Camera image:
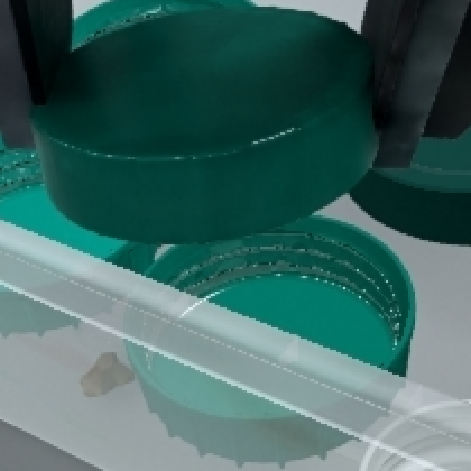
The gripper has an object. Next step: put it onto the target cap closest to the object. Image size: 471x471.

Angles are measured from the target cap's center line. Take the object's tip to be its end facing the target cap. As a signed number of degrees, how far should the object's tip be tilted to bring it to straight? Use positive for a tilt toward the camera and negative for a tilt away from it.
-9°
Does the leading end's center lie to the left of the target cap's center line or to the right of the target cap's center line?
left
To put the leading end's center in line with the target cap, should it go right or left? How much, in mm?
right, 4.6 mm
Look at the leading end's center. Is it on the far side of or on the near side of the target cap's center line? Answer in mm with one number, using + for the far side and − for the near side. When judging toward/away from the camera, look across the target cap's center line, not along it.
+3.6
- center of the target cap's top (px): (266, 305)
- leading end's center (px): (210, 153)
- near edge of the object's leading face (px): (219, 242)
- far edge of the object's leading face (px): (203, 83)
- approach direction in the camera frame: [0.12, 0.63, 0.77]
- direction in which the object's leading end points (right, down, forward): [0.13, 0.73, 0.67]
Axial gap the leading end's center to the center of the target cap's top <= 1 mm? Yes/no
no
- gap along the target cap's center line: 23.4 mm
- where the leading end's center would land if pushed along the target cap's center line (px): (230, 292)
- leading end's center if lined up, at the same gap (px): (250, 165)
